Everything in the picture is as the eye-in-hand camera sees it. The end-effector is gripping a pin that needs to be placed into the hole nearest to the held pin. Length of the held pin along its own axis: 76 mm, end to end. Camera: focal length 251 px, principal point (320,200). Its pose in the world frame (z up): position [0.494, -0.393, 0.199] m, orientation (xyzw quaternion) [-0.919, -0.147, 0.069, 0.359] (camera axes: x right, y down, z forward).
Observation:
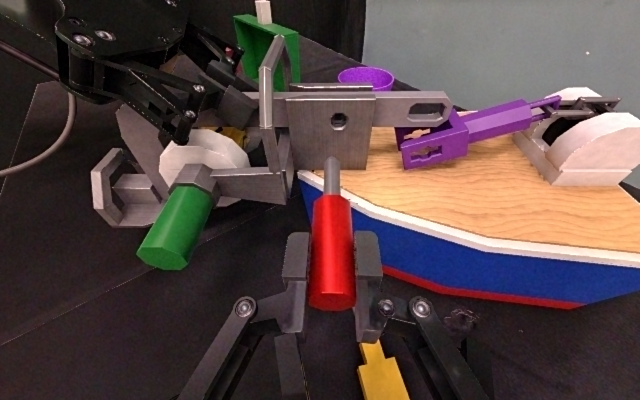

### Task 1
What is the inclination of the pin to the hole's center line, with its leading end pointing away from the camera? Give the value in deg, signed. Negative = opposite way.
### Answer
-1
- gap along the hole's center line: 26.1 mm
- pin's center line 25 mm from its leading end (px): (331,192)
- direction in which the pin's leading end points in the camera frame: [0.03, -0.74, 0.67]

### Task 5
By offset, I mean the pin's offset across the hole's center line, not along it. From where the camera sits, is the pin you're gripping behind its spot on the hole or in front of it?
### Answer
Behind

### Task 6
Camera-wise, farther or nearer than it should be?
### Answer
Farther

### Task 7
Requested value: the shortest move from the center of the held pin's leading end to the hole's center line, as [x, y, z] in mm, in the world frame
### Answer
[4.0, 1.2, 7.4]
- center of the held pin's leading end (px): (331,159)

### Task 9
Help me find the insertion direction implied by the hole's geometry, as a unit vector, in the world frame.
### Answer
[-0.29, 0.96, 0.01]

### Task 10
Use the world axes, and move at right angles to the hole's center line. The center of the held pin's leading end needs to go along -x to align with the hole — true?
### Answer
no

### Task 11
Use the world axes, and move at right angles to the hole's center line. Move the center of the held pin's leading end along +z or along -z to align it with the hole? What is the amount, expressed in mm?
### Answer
7.4 mm +z
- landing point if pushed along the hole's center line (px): (331,132)
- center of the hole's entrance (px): (338,121)
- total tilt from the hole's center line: 1°
